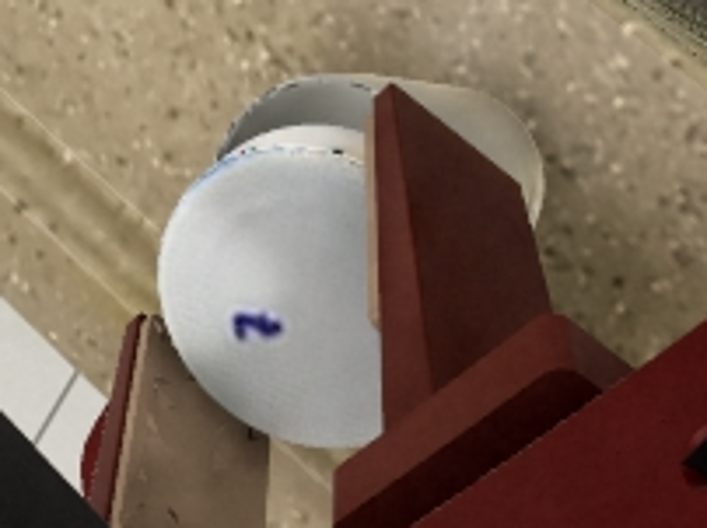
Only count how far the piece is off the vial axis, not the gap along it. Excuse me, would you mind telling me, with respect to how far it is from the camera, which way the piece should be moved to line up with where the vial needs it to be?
Farther from the camera

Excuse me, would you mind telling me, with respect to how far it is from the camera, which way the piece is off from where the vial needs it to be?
Too near the camera

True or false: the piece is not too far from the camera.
True

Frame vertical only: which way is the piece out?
Toward the bottom

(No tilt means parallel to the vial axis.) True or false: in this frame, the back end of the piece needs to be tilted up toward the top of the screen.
True

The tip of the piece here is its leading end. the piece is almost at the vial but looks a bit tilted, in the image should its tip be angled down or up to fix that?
its tip should be angled down.
